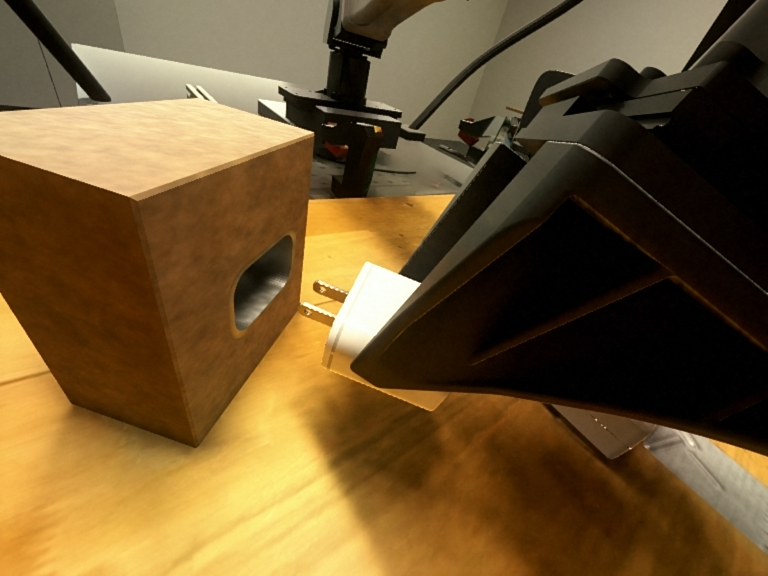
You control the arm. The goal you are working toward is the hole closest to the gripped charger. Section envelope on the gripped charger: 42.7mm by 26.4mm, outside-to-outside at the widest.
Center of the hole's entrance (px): [267, 279]
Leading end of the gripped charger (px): [306, 295]
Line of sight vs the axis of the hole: 67°
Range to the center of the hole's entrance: 13.3 cm
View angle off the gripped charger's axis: 77°
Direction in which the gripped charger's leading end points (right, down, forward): [-0.93, -0.37, 0.01]
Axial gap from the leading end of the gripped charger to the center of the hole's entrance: 18.5 mm
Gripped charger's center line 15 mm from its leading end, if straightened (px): [343, 307]
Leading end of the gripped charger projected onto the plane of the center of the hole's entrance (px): [261, 280]
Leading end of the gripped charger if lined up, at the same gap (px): [310, 294]
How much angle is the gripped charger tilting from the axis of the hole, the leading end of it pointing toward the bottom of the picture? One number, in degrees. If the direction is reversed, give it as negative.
-4
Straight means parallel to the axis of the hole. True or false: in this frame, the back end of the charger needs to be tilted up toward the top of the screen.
True
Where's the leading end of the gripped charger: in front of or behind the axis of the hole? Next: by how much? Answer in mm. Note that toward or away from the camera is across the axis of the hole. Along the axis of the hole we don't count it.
5.2 mm in front
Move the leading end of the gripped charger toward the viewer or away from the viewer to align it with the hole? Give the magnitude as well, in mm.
5.2 mm away
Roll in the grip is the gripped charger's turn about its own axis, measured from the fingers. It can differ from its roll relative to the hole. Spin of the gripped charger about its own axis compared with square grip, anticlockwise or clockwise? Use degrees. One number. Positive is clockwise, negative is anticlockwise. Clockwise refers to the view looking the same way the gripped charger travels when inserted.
-16
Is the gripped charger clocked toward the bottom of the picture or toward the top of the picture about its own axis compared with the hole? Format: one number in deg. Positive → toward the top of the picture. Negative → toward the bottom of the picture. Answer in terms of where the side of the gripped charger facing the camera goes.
-9
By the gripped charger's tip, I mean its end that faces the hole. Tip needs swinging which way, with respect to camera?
Away from the camera.
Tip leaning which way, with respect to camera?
Toward the camera.
